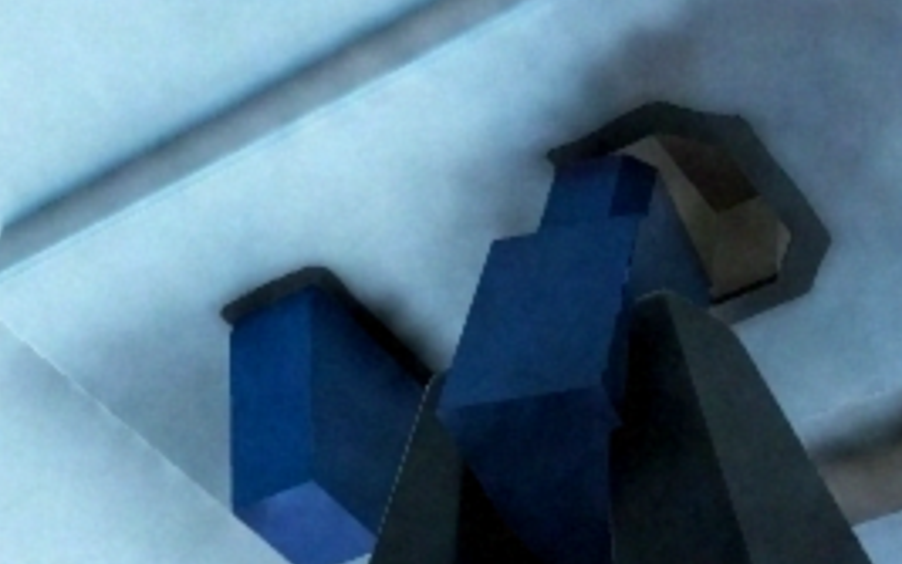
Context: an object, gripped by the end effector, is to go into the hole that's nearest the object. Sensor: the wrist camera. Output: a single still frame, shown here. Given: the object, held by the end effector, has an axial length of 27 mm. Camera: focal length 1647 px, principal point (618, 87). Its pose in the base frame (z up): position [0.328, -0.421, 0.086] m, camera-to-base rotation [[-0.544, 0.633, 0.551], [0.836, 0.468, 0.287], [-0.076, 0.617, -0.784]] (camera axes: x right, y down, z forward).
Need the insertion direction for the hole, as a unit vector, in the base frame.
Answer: [0.00, 0.00, -1.00]

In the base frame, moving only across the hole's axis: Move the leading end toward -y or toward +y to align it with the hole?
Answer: +y

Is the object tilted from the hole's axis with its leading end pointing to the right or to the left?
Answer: Right

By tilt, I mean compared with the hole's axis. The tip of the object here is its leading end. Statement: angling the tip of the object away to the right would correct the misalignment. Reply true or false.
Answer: false

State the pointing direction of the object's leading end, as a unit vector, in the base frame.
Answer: [-0.03, 0.08, -1.00]

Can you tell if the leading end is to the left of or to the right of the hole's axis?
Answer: Left

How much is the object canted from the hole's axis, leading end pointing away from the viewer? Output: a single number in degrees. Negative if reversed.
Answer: 1

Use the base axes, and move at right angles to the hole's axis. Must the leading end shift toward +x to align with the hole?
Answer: No

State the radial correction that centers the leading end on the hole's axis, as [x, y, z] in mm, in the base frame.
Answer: [-2.2, 4.5, 0.0]
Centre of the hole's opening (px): (705, 215)
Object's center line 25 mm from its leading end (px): (583, 485)
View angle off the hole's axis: 43 deg
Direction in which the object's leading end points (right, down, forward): [0.16, -0.60, 0.79]
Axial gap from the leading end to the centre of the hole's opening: 3.5 mm
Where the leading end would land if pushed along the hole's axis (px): (643, 206)
